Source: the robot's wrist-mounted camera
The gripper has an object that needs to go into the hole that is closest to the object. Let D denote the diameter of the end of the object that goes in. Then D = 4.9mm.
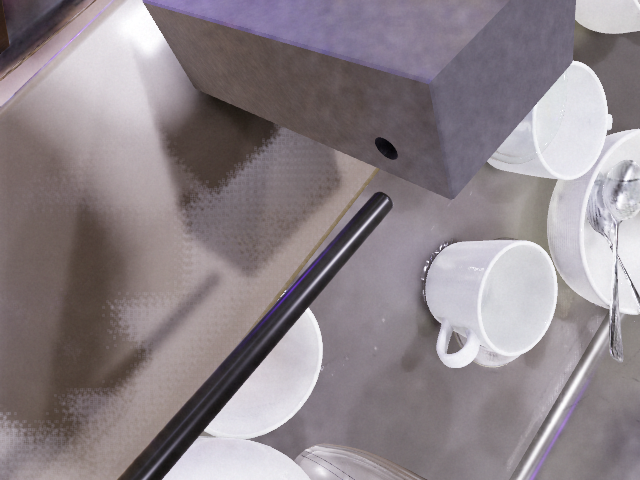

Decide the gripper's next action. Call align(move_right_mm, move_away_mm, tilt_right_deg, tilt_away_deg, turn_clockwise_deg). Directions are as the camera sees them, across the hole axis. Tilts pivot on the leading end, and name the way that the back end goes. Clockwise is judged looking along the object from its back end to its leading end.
align(-6.5, 0.0, -1, -1, 0)

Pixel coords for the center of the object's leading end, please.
(386, 197)

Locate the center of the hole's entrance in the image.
(386, 148)

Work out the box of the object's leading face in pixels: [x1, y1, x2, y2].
[376, 189, 395, 206]

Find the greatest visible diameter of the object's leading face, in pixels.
24

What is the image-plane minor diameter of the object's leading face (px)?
9

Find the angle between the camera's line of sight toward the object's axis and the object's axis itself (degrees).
67

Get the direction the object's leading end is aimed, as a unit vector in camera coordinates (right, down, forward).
[0.64, -0.72, 0.26]

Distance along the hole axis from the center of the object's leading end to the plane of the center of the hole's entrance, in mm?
7.6 mm
